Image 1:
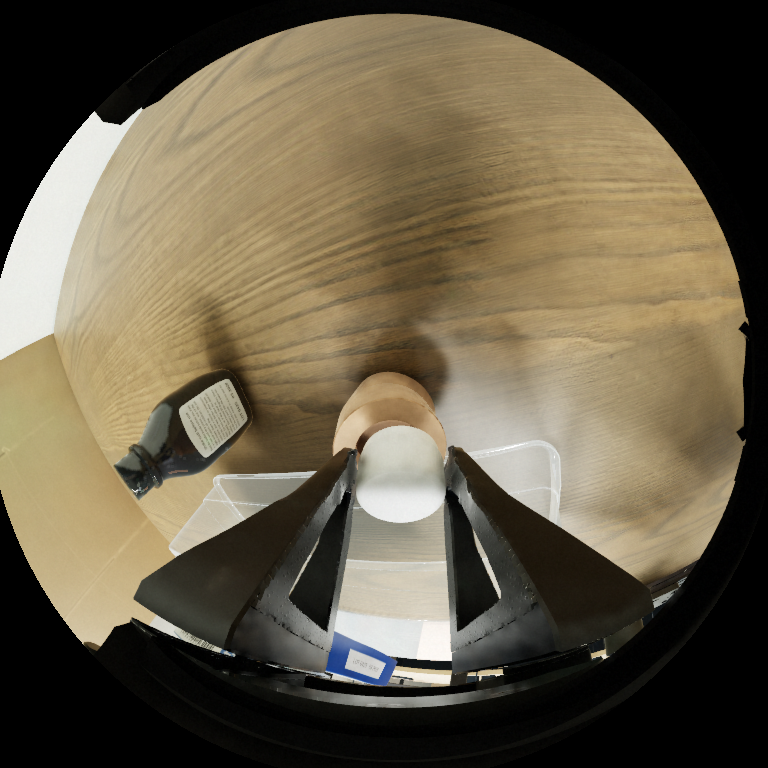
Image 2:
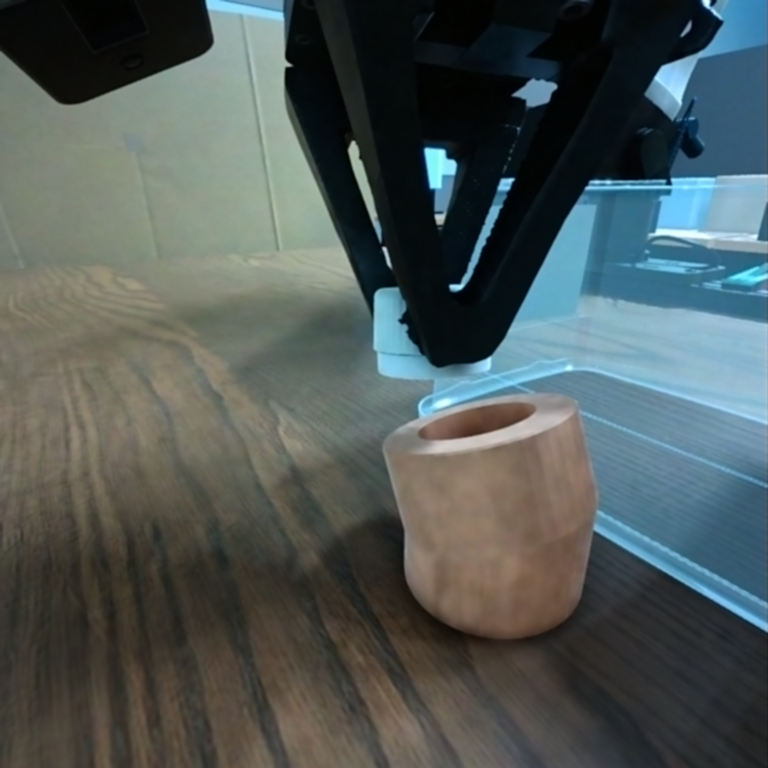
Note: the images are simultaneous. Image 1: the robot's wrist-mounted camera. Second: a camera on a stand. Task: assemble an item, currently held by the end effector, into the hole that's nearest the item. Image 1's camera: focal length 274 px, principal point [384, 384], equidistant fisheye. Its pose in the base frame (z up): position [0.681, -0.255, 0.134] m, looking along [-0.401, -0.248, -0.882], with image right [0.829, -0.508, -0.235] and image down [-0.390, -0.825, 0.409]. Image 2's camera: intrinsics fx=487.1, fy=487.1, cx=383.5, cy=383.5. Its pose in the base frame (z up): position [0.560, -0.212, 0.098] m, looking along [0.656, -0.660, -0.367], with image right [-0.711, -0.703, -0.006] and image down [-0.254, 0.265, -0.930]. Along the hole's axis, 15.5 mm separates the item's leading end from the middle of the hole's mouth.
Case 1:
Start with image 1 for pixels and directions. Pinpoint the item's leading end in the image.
[400, 456]

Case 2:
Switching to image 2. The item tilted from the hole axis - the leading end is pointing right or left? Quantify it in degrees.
Left, 13°

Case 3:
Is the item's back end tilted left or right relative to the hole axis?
Right

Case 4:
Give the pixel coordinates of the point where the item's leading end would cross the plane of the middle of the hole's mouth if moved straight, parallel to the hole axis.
[448, 426]

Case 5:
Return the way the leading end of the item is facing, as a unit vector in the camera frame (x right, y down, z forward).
[0.04, 0.98, 0.18]

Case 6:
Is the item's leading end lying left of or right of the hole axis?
Left

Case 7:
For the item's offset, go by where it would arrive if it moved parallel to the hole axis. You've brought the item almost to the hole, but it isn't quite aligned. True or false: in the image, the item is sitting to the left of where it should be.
True

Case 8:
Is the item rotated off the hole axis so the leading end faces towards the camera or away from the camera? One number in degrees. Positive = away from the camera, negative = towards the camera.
3

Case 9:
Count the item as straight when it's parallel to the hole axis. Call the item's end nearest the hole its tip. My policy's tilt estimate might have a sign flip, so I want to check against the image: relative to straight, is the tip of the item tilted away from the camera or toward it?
The tip is tilted away from the camera.

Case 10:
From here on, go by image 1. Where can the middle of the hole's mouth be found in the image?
[390, 453]

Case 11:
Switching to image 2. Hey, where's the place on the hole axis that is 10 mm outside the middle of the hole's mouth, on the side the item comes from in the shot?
[466, 383]

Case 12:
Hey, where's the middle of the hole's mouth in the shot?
[475, 420]

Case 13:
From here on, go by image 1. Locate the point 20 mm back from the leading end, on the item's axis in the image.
[401, 496]

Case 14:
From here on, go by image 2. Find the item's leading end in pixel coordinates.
[433, 370]

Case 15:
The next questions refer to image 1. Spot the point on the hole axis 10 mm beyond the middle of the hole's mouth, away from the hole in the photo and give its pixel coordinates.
[393, 464]

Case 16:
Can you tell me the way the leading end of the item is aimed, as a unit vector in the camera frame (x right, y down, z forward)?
[0.04, -0.43, 0.90]

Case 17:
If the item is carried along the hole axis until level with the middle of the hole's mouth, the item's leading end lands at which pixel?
[396, 438]
